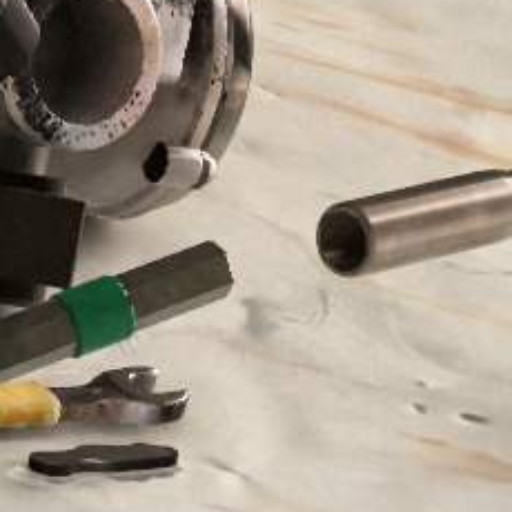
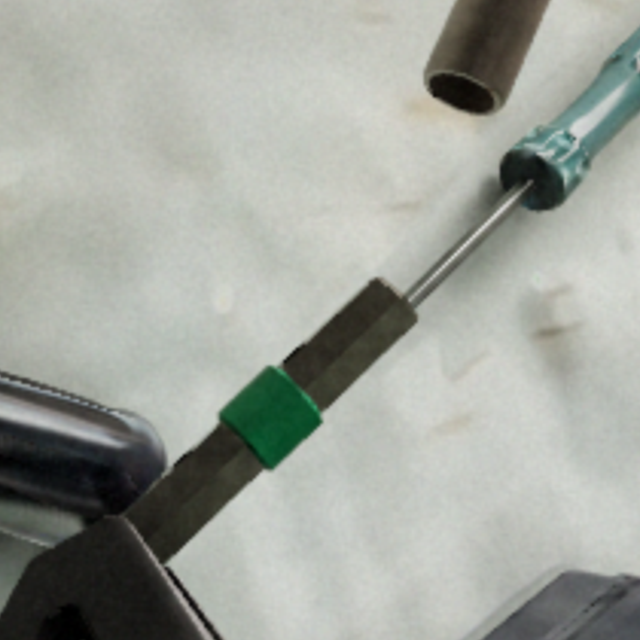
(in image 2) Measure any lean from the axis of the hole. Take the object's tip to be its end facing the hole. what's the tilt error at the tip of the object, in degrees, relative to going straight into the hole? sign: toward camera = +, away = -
+4°

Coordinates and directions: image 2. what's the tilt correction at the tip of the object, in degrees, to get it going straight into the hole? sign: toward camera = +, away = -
-4°

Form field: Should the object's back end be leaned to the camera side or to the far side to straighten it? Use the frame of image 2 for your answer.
The back end should be leaned 4° to the camera side.

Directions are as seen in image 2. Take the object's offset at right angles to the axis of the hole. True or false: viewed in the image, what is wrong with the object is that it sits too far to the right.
True

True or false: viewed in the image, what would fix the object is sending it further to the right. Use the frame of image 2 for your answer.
False

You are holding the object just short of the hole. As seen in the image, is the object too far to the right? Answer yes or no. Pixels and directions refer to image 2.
Yes

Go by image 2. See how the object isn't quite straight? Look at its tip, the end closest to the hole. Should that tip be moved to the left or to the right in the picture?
Left

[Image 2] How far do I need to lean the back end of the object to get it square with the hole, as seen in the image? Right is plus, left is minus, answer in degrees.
22°

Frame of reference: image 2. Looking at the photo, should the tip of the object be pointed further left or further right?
It should be pointed further left.
